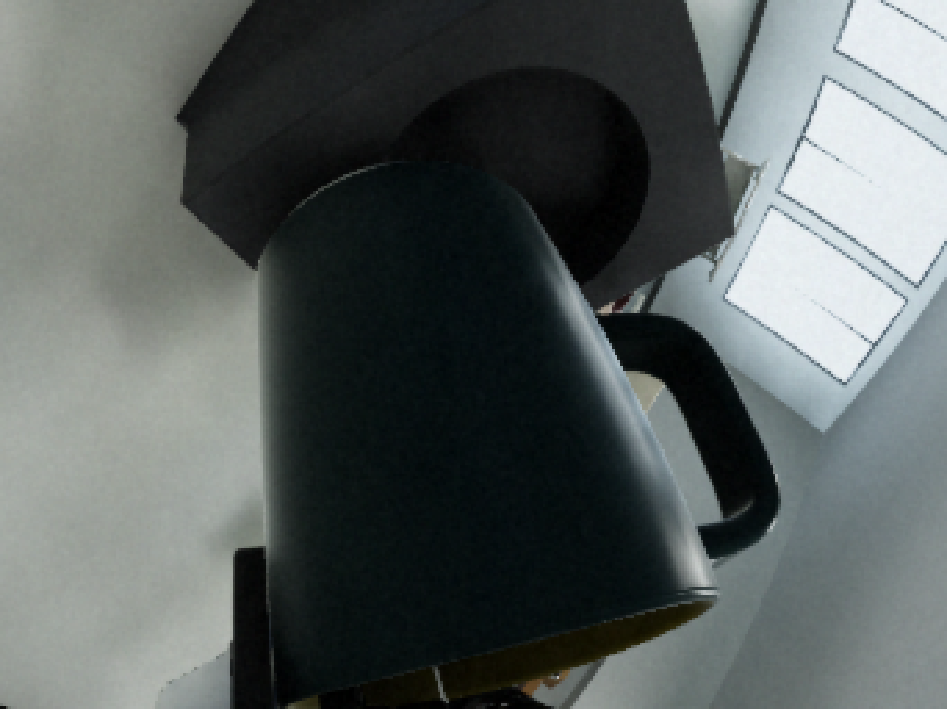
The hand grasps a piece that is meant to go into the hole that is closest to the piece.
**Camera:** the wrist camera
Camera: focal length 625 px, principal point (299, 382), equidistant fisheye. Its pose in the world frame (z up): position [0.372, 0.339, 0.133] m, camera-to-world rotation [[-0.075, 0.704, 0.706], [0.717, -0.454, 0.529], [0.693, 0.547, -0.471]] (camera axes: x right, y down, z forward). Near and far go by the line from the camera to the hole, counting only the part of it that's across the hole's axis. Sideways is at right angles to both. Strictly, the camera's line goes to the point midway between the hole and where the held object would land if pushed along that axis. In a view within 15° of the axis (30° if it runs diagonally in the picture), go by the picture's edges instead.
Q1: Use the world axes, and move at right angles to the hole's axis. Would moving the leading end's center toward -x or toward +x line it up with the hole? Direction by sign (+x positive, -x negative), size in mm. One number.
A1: -17.6
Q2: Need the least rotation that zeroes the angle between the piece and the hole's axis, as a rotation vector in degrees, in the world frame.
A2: [1, -4, -3]
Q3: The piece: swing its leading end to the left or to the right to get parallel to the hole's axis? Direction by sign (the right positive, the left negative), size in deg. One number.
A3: -2
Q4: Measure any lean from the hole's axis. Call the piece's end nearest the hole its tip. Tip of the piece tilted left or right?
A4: Right
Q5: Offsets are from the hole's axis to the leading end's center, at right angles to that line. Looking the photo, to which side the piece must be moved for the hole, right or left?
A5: Right
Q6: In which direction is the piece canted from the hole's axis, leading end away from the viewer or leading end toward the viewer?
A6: toward
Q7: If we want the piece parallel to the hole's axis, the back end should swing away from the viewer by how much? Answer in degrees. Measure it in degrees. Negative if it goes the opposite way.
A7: -5
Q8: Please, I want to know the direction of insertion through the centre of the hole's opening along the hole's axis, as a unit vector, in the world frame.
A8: [-0.07, 0.61, -0.79]
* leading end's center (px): (398, 268)
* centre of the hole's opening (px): (517, 209)
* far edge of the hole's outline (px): (549, 304)
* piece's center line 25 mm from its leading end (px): (420, 344)
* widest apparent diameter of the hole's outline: 298 px
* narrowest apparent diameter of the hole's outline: 235 px
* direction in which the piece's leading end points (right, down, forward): [-0.11, -0.82, 0.57]
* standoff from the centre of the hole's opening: 4.5 mm
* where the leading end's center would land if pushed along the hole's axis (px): (394, 257)
